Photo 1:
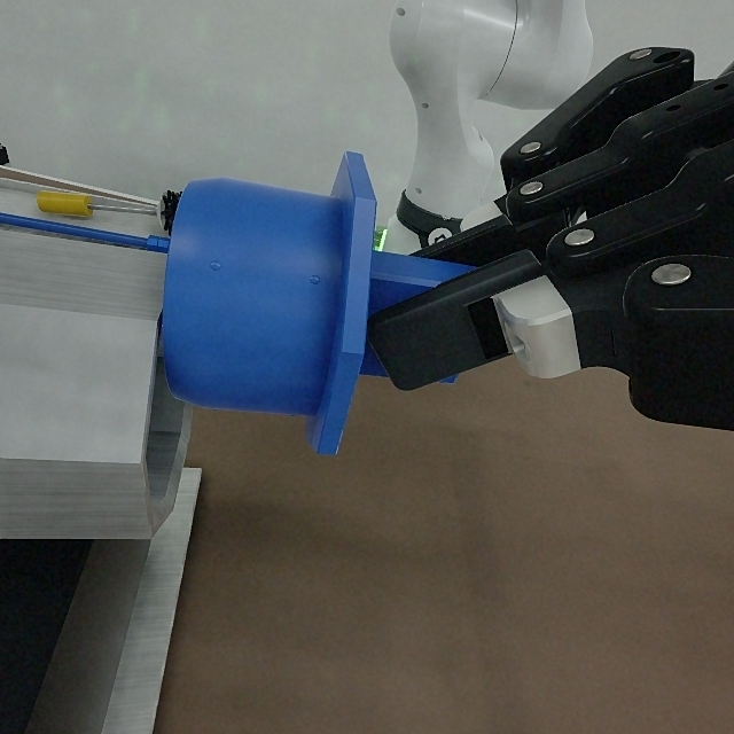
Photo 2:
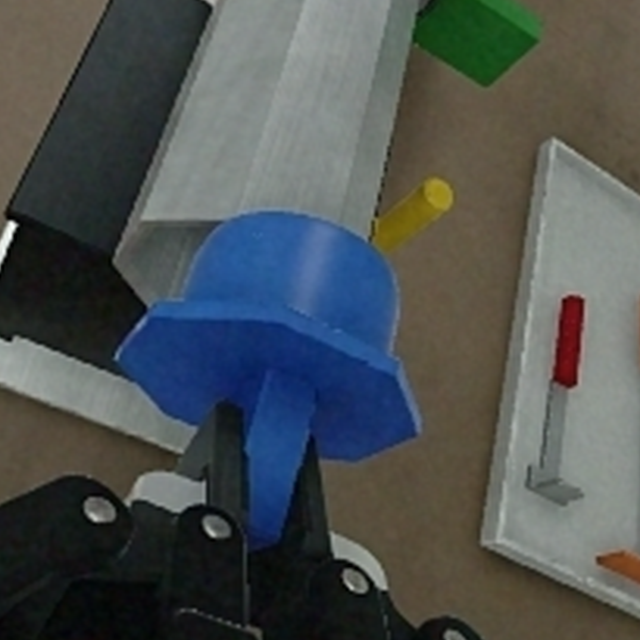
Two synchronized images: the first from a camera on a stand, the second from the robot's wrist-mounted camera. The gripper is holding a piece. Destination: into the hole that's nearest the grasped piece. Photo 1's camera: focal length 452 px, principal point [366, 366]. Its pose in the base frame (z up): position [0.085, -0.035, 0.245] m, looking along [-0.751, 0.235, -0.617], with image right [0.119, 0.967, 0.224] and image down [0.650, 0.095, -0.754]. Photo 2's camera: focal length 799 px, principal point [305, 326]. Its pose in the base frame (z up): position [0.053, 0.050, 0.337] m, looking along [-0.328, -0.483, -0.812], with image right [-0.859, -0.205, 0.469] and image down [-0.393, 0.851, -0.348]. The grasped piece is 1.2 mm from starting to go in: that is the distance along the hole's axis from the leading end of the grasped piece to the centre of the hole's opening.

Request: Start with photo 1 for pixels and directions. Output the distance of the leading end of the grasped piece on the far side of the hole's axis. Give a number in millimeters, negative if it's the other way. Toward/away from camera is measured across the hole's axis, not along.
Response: -7.6
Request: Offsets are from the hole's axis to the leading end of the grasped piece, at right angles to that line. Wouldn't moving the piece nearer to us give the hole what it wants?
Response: No
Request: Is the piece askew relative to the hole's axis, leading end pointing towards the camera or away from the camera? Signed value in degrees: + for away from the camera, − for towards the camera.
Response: 1
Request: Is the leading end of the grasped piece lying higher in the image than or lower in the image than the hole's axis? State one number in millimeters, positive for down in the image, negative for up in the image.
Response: -22.7
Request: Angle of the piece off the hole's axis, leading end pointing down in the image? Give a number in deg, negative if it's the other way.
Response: 0
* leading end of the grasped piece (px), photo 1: [188, 292]
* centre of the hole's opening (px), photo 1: [178, 394]
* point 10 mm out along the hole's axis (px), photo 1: [223, 397]
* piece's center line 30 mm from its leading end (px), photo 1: [327, 310]
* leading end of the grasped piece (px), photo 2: [300, 273]
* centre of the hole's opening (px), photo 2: [231, 291]
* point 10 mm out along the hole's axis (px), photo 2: [221, 325]
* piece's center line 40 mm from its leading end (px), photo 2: [257, 427]
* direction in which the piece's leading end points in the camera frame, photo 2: [0.22, -0.84, 0.50]
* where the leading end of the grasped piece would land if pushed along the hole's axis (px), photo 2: [301, 269]
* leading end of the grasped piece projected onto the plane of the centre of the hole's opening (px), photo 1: [182, 291]
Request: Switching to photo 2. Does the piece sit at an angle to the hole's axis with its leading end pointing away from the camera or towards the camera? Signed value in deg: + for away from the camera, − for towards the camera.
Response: 1
